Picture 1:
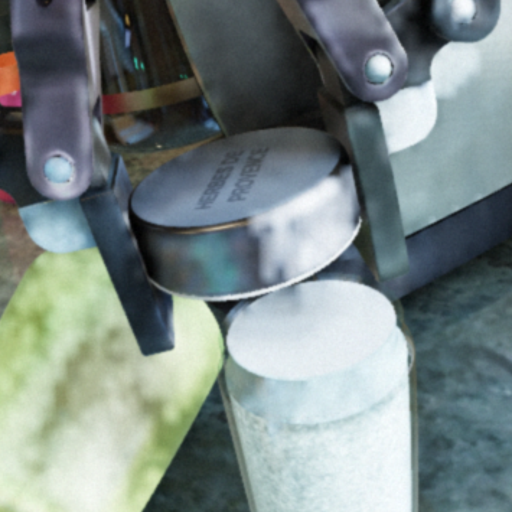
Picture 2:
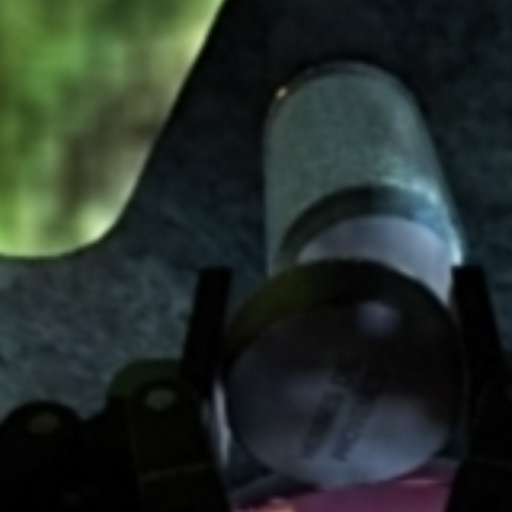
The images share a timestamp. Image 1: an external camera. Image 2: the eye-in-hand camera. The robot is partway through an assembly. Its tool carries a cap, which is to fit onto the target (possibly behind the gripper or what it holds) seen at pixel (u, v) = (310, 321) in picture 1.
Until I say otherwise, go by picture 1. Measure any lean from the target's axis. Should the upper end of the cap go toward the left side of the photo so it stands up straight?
No
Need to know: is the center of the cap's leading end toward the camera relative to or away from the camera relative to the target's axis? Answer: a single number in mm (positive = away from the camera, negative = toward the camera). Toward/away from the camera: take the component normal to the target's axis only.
1
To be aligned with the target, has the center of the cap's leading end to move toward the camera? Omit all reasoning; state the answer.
Yes
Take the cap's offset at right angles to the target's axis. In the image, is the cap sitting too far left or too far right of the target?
Left
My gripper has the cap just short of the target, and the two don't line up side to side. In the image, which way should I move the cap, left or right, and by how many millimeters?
Right, 9 mm
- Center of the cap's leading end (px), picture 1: [251, 236]
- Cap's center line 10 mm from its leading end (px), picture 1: [239, 192]
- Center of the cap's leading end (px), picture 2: [341, 354]
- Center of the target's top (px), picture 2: [373, 293]
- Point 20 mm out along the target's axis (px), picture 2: [384, 352]
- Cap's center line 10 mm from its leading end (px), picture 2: [342, 388]
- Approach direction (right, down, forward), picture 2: [-0.10, -0.55, 0.83]
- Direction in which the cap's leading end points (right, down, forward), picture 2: [-0.04, -0.55, 0.83]
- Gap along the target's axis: 22 mm
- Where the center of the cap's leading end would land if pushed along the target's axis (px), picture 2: [333, 288]
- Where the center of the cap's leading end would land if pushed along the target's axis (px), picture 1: [269, 325]
